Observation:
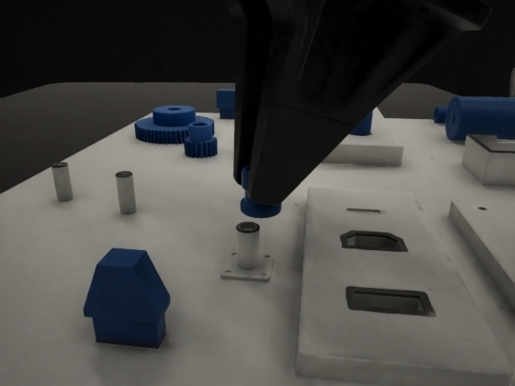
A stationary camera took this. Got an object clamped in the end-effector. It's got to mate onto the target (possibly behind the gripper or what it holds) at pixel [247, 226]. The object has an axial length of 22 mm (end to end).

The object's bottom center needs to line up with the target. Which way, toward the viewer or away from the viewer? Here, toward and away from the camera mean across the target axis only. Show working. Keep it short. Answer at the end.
Bottom at x=260, y=210, target at x=247, y=226
Gap along the axis ≈ 5.6 mm
Pushed straight on, it lands at x=260, y=224
Its miss has a component of 1.9 px away from the viewer
Scale that way ≈ 1.24 px/mm
Offset = 1.9 / 1.24 = 1.5 mm
Answer: Toward

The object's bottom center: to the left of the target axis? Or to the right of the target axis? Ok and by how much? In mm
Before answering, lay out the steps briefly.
Bottom at x=260, y=210, target at x=247, y=226
Gap along the axis ≈ 5.6 mm
Pushed straight on, it lands at x=260, y=224
Its miss has a component of 12.8 px to the right
Scale that way ≈ 2.82 px/mm
Offset = 12.8 / 2.82 = 4.5 mm
Answer: 4.5 mm right

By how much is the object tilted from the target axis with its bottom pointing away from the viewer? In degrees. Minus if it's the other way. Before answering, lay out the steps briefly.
Bottom at x=260, y=210
10 mm back along its center line: x=261, y=183
If it were straight, that would be at x=260, y=183
The difference has a component of 0.0 px away from the viewer
At about 1.02 px/mm, that's 0.0 / 1.02 = 0.0 mm
Its top leans asin(0.0 / 10) = 0° that way
Answer: 0

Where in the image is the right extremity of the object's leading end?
x=281, y=210

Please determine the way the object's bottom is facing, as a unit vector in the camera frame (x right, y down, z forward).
[-0.01, 0.93, 0.37]

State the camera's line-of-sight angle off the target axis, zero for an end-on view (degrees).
64
